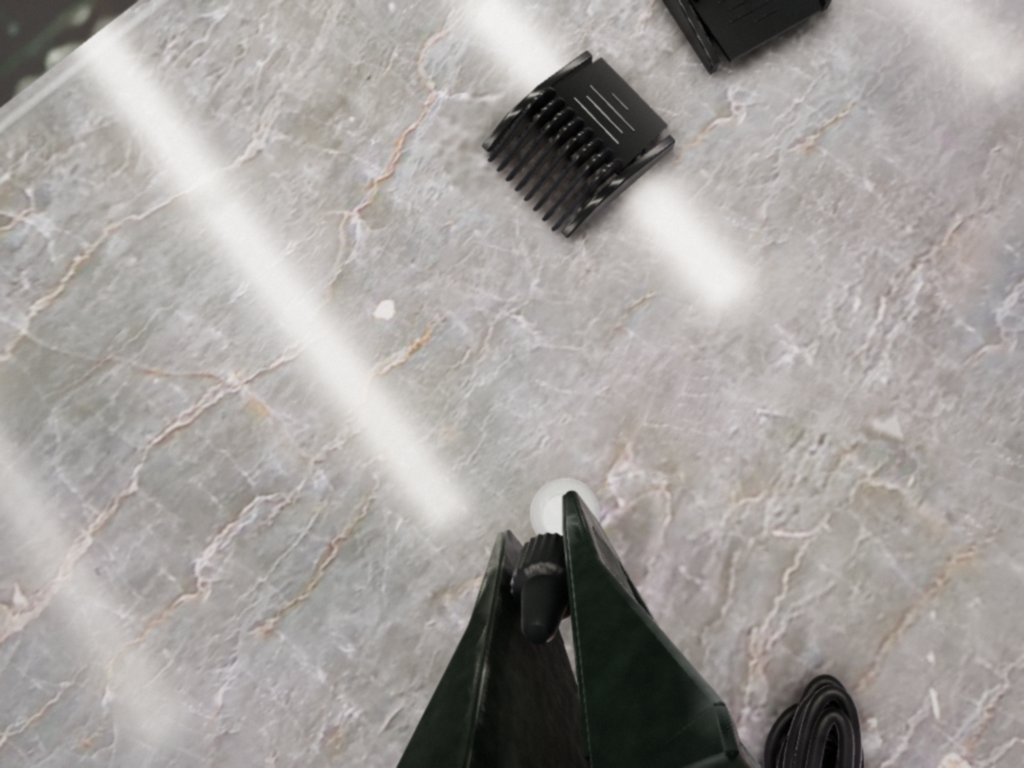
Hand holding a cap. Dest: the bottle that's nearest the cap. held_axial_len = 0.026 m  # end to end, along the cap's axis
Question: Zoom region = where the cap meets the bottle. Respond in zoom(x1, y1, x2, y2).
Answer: zoom(470, 450, 660, 640)
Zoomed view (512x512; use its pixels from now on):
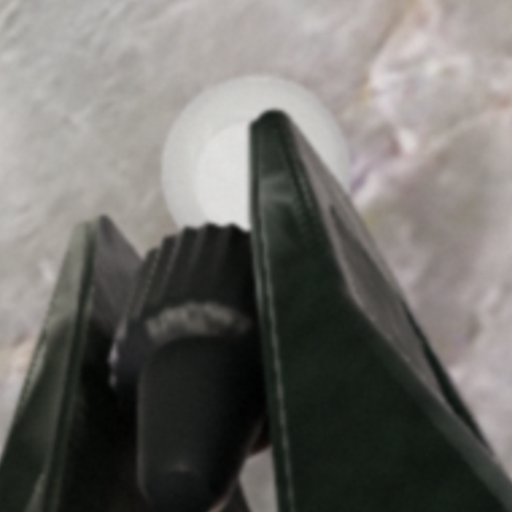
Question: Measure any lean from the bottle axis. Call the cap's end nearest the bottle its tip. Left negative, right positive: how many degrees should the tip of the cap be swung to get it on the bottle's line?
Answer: -5°
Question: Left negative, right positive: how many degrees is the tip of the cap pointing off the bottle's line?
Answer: 5°
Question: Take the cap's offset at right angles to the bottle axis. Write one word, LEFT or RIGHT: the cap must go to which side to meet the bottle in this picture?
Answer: RIGHT
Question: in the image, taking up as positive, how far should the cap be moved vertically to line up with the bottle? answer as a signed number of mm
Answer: +7.8 mm
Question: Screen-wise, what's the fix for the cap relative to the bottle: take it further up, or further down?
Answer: Take it further up on the screen.
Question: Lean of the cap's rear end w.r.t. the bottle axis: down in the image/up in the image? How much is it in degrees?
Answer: Down, 24°
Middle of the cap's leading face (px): (223, 304)
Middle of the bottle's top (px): (253, 181)
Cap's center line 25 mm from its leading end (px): (182, 492)
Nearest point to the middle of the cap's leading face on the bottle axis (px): (246, 207)
